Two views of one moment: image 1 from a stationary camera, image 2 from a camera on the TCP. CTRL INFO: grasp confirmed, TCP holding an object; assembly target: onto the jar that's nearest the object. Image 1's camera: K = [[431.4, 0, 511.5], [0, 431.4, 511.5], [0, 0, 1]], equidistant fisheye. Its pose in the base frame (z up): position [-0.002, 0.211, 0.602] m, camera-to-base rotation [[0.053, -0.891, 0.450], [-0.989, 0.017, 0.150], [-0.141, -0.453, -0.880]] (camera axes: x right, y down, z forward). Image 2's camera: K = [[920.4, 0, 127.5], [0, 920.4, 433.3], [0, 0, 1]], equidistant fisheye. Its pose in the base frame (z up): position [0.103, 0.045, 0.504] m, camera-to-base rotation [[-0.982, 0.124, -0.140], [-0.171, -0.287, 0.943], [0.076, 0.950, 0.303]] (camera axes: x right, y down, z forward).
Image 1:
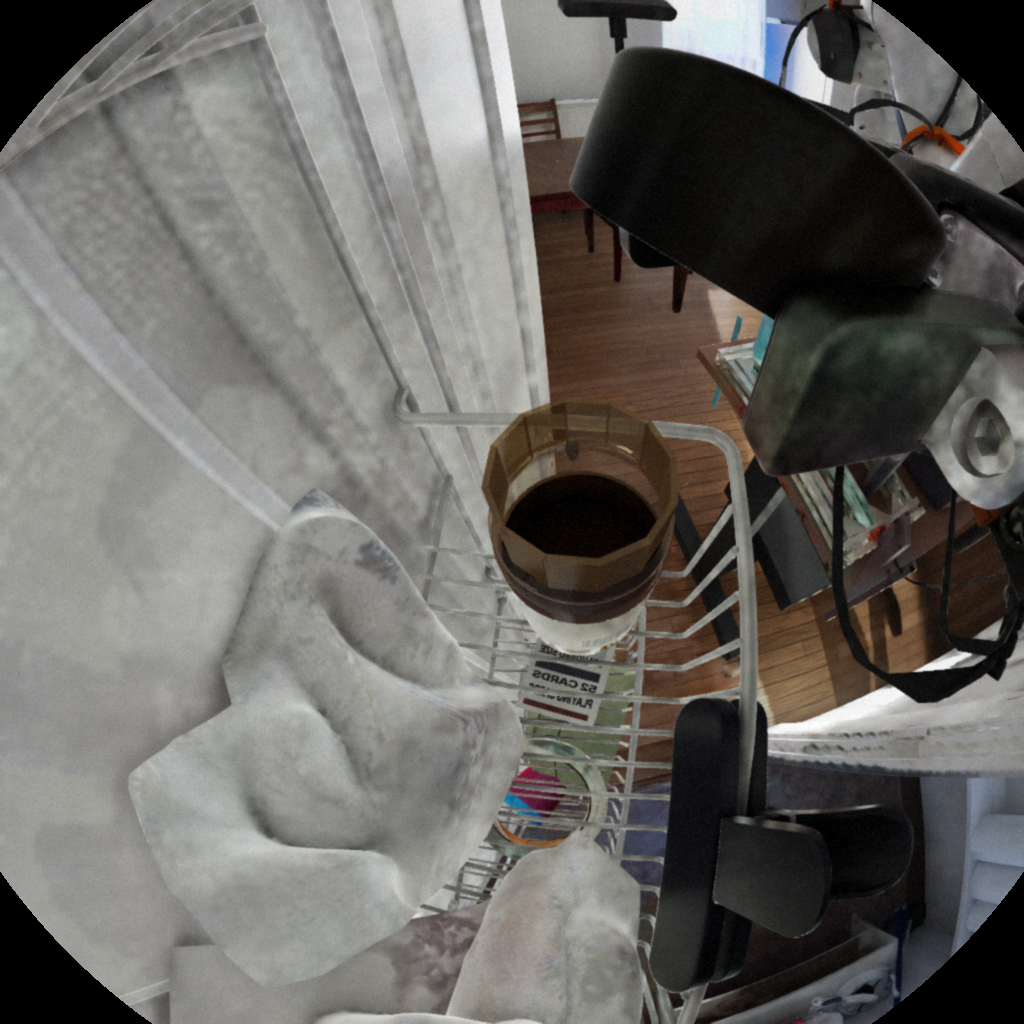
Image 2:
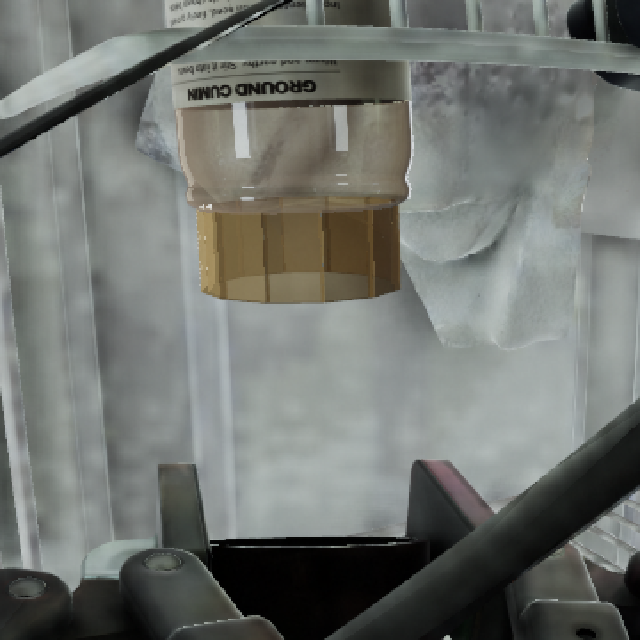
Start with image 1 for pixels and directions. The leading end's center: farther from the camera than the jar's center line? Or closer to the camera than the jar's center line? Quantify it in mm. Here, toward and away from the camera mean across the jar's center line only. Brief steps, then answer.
Image 1: leading end at (729, 249), jar at (581, 471)
Image 2: leading end at (308, 541), jar at (302, 286)
Let g be the gap along the axis, d the offset away from image 1's camera, and s the offset to the right in image 1
s ≈ 18.7 mm
In image 1 it looks 29.6 mm out along the axis: 0.53 g + 0.83 d - 0.18 s = 29.6
In image 2 it looks 45.9 mm out along the axis: 0.99 g + 0.09 d + 0.13 s = 45.9
Solving: g = 42.8 mm, d = 12.4 mm
Answer: Farther, 12.4 mm

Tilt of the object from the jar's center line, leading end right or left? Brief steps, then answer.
Leading end at (729, 249)
10 mm back along its center line: (762, 187)
If it were straight, that would be at (741, 182)
The difference has a component of 25.5 px right
At about 8.0 px/mm, that's 25.5 / 8.0 = 3.2 mm
Its back end leans asin(3.2 / 10) = 19° that way, so its leading end points left
Answer: Left

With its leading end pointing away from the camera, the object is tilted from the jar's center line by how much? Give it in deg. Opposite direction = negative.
-13
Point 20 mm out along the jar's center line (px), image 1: (580, 401)
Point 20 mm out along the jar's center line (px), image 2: (305, 386)
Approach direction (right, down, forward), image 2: [-0.08, -0.95, -0.30]
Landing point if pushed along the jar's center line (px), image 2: (304, 307)
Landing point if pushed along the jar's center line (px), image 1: (682, 439)
